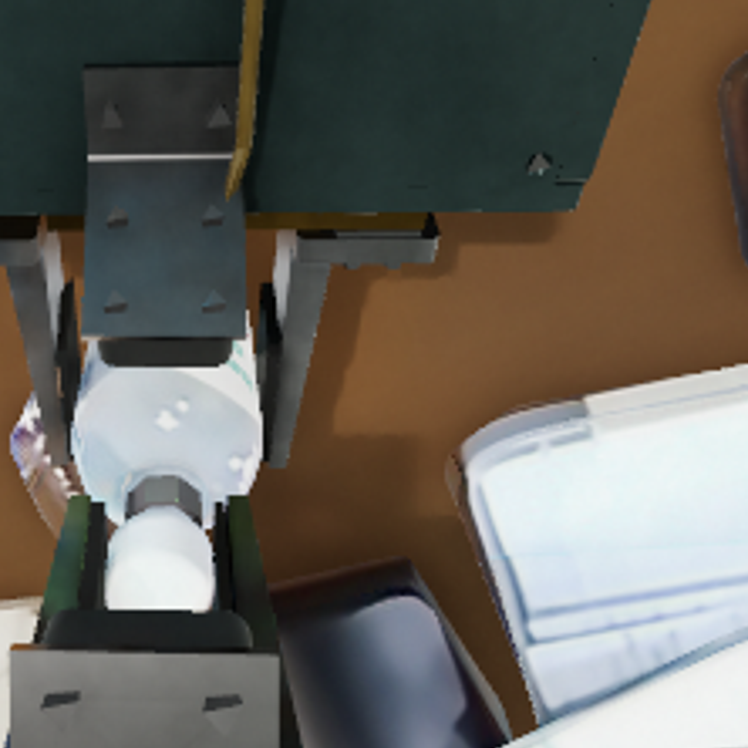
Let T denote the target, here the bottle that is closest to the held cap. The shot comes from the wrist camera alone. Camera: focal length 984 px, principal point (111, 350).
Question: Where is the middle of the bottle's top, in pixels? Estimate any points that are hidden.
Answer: (163, 533)
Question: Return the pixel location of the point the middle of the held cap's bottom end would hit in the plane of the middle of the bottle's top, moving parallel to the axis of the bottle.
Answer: (160, 544)
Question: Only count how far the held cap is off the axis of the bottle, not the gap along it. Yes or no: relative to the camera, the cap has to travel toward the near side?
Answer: Yes
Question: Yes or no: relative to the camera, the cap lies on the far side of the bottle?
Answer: Yes
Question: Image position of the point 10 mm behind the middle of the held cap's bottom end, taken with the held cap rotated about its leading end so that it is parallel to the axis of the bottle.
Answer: (158, 591)
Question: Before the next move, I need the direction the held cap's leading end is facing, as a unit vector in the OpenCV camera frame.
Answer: [0.07, -0.35, 0.94]
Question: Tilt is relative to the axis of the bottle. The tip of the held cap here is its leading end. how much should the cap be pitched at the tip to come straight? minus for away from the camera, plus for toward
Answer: +8°
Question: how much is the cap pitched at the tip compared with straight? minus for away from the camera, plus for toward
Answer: -8°
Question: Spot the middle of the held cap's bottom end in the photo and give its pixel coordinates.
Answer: (159, 558)
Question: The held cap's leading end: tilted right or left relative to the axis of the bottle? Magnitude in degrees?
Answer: 0 deg
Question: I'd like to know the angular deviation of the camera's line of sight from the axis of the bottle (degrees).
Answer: 39 deg
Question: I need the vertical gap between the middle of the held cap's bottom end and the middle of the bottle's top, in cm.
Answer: 0.43 cm
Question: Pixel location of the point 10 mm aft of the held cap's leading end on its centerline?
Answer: (158, 585)
